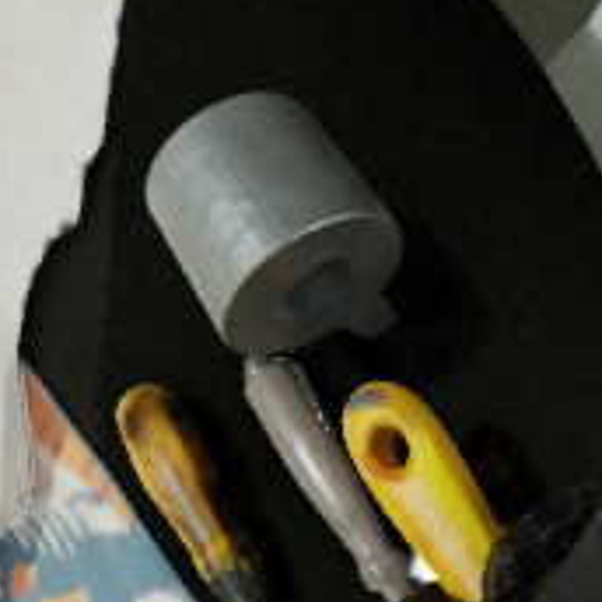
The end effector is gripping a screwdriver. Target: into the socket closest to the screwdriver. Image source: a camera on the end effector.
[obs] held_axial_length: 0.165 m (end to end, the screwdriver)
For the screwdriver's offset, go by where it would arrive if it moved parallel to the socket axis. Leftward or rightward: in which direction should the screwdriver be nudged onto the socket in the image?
Rightward
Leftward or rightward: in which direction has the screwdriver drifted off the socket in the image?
Leftward
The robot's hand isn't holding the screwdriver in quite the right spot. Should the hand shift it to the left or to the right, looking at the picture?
It should shift it to the right.
